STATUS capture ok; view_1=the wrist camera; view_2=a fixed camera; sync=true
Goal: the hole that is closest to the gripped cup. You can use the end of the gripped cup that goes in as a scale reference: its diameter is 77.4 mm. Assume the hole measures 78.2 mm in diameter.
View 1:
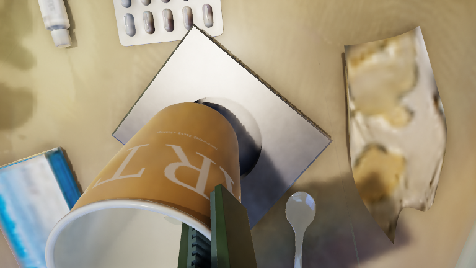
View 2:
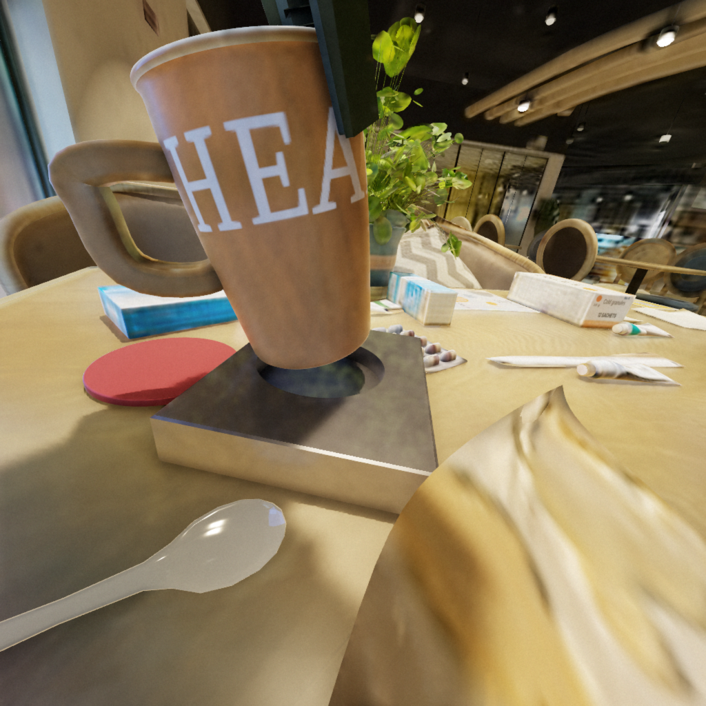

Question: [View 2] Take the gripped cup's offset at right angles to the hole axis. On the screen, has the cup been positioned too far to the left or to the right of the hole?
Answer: It has been positioned too far to the left.

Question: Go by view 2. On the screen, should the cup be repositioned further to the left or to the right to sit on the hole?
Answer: It should be repositioned further to the right.

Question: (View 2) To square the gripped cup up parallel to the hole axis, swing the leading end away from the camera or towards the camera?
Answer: towards

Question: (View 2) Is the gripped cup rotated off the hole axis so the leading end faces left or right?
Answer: right

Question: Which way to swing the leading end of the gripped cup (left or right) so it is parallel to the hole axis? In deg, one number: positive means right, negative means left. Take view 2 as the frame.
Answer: -14

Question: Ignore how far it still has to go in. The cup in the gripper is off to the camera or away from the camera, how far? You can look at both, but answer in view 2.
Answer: Away from the camera, 16 mm.

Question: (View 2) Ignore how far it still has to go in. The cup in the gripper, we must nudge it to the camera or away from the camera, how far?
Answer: To the camera, 16 mm.
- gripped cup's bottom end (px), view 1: [192, 143]
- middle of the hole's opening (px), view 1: [215, 142]
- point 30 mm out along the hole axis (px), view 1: [210, 151]
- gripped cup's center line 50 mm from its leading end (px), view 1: [178, 179]
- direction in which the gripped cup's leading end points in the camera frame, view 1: [0.05, -0.46, 0.89]
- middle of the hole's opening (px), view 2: [322, 362]
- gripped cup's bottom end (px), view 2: [313, 336]
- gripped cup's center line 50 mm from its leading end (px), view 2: [295, 259]
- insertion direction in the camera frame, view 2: [-0.11, 0.90, 0.42]
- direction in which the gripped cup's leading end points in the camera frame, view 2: [0.13, 0.83, 0.55]
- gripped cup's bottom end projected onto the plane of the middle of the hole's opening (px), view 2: [312, 350]
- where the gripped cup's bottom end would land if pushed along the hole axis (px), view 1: [194, 141]

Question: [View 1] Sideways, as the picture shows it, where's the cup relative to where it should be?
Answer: Too far left

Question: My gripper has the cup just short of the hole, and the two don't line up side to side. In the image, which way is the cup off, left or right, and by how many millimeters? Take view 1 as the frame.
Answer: Left, 18 mm

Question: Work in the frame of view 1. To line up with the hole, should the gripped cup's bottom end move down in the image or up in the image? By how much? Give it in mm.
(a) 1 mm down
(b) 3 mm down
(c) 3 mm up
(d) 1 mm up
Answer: a
